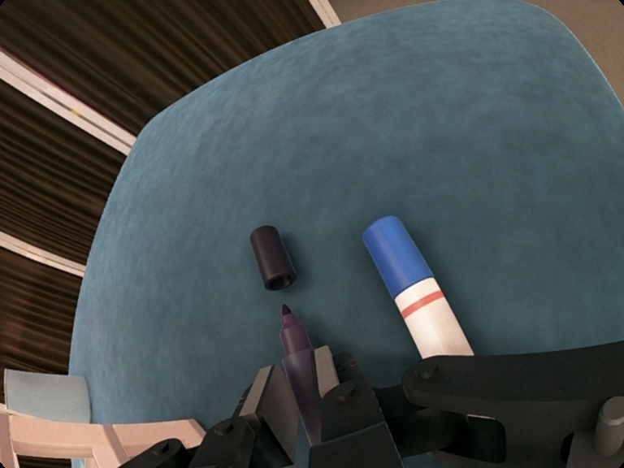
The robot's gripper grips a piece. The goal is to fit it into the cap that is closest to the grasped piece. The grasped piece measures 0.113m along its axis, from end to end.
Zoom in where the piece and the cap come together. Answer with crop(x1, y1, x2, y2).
crop(180, 270, 320, 410)
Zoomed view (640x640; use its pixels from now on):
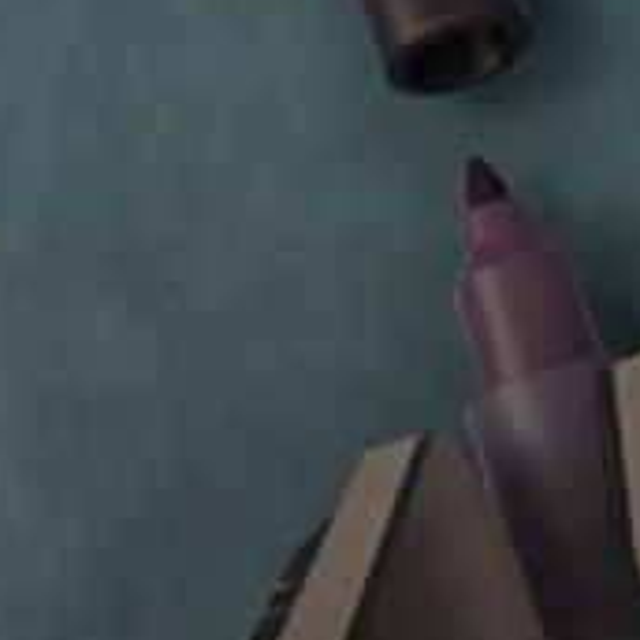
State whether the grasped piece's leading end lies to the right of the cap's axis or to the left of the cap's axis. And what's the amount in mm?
2.5 mm left
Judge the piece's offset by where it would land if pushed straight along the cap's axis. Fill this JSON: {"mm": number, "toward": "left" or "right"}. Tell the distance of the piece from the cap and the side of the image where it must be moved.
{"mm": 2.5, "toward": "right"}
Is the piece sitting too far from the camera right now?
No
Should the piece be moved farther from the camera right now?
Yes
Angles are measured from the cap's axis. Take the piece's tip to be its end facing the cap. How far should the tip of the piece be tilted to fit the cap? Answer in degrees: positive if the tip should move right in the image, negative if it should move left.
-3°
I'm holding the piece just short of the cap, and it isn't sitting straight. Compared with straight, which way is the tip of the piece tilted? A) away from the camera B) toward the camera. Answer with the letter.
A
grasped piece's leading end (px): (474, 158)
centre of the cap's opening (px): (460, 57)
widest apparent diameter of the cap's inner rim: 113 px
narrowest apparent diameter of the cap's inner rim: 50 px
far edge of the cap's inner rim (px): (468, 80)
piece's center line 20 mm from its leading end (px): (531, 336)
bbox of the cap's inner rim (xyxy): [406, 25, 514, 86]
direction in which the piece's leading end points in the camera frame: [-0.32, -0.74, 0.59]
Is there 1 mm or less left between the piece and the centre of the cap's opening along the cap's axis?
no
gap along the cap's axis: 13.4 mm
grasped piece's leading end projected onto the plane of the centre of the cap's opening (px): (434, 51)
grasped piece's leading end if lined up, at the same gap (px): (501, 161)
